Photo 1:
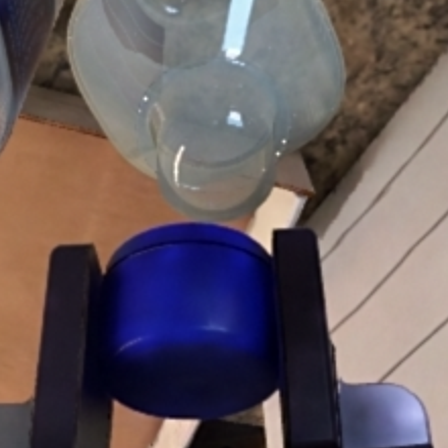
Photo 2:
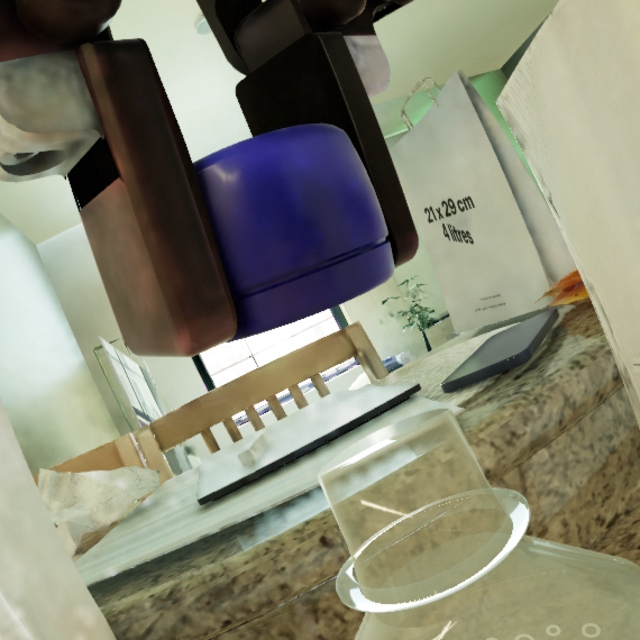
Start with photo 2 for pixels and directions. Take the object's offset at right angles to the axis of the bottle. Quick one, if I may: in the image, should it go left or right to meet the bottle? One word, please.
right
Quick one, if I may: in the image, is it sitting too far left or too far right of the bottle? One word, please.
left
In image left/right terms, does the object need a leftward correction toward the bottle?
No
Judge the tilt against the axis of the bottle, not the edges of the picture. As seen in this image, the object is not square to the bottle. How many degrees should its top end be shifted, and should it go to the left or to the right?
7 degrees, to the left
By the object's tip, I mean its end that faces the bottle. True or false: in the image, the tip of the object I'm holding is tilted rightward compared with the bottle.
False
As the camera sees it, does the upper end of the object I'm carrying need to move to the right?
No
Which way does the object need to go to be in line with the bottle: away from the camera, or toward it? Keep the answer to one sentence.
It needs to go away from the camera.
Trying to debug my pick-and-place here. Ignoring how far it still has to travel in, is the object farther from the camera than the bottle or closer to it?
Closer
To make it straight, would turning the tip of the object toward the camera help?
Yes
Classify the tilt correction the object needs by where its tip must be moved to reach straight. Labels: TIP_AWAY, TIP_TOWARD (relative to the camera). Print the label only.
TIP_TOWARD
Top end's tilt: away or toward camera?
toward
